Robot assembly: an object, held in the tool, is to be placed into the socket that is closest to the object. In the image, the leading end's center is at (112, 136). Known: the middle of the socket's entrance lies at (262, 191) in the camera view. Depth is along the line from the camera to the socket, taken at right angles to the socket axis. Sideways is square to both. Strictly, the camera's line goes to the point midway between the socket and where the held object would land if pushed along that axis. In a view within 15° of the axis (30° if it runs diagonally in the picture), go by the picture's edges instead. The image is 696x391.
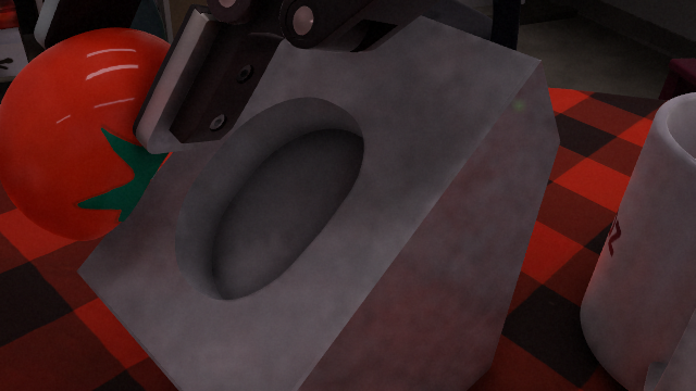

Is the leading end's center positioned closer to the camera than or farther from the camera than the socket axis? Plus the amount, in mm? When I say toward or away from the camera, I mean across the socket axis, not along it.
Farther, 38 mm
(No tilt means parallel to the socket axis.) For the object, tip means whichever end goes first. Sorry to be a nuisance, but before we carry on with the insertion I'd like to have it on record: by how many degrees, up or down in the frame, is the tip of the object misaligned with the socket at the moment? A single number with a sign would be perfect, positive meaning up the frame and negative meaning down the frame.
+14°
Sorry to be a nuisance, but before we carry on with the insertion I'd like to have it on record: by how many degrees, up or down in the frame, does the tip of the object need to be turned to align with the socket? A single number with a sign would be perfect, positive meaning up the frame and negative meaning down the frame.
-14°
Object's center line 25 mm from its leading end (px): (29, 110)
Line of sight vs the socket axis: 41°
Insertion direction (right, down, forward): [0.40, 0.42, 0.82]
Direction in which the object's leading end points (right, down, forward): [0.46, 0.17, 0.87]
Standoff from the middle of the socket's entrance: 20 mm
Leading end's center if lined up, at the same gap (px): (221, 157)
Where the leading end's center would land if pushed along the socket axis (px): (158, 168)
